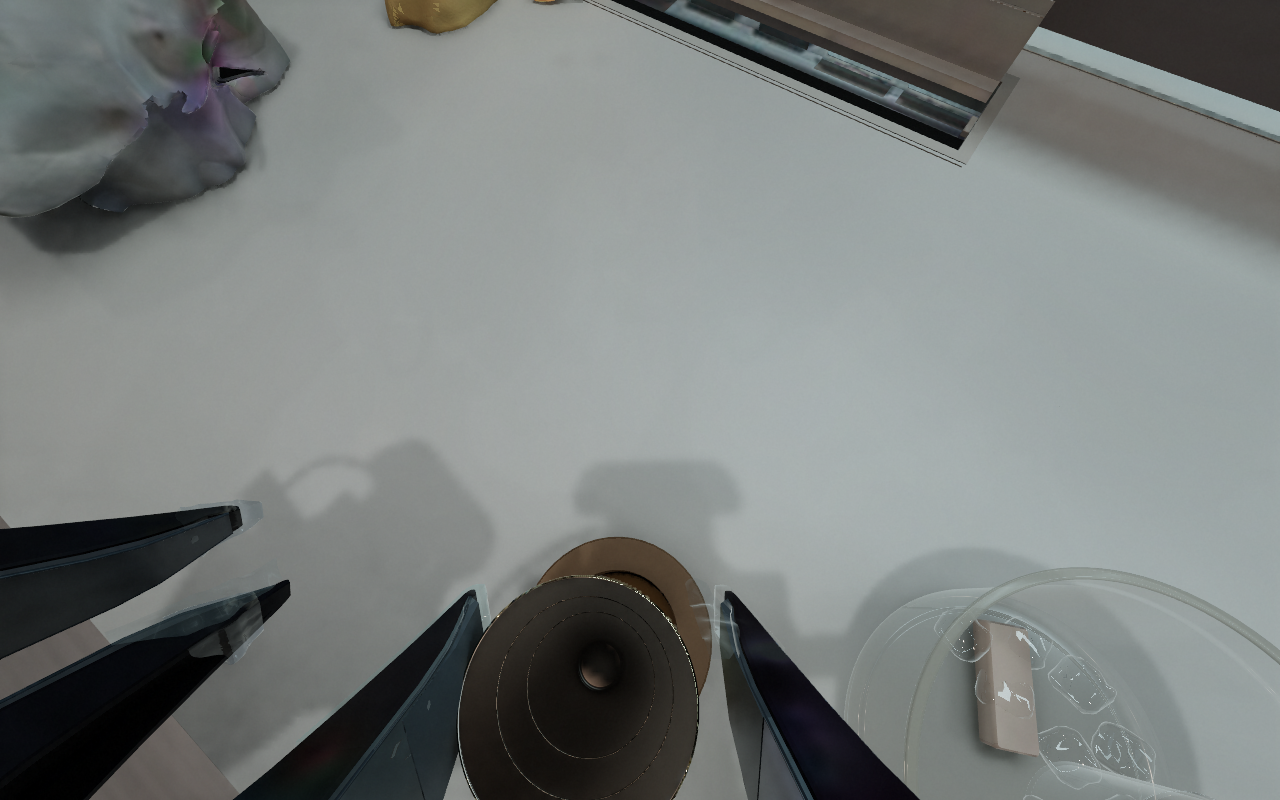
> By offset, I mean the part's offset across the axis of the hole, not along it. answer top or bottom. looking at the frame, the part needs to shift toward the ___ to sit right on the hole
top
